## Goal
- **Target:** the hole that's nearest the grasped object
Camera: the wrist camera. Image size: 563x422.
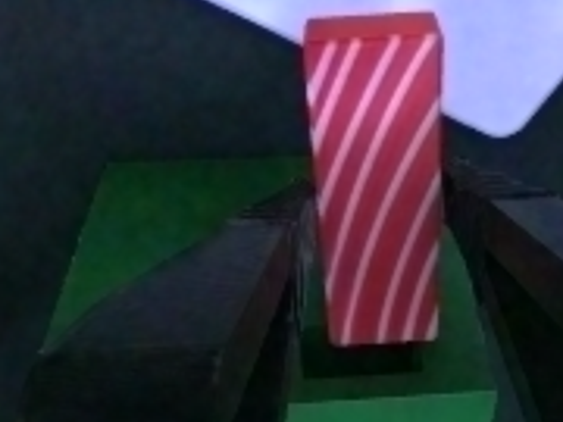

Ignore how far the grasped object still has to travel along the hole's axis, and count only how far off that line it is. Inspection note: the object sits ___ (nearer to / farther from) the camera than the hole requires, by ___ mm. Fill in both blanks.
Farther from, 3.6 mm
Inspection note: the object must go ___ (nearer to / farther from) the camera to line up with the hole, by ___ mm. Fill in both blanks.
Nearer to, 3.6 mm
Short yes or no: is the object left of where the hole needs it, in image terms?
No
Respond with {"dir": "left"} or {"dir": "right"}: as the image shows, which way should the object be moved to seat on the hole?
{"dir": "left"}
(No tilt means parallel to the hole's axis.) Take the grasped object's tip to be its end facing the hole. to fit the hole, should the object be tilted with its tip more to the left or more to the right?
left
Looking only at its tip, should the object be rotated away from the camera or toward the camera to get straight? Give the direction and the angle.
Away from the camera, 4°
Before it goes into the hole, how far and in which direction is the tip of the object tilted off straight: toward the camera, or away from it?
4° toward the camera
